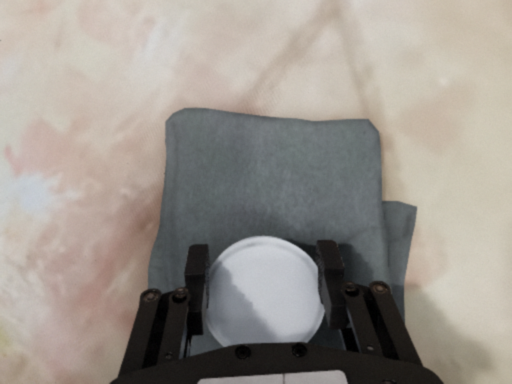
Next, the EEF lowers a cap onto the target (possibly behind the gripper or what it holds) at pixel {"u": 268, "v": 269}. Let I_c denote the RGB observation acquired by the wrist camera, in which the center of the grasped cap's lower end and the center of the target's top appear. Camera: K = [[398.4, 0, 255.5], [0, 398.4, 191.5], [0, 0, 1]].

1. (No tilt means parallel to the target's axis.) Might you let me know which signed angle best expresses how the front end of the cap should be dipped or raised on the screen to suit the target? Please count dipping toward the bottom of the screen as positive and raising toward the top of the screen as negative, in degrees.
-3°
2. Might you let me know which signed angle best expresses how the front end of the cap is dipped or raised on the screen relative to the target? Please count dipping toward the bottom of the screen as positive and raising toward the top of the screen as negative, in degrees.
+3°
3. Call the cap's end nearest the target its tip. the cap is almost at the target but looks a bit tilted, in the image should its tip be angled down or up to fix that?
its tip should be angled up.
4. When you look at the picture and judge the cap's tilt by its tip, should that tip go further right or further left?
The tip should go further right.
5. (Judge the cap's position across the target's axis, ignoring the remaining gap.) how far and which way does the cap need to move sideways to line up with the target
0.8 mm left
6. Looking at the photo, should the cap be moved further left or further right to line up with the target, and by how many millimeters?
Further left, 0.8 mm
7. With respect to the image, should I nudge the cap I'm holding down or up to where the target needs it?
up
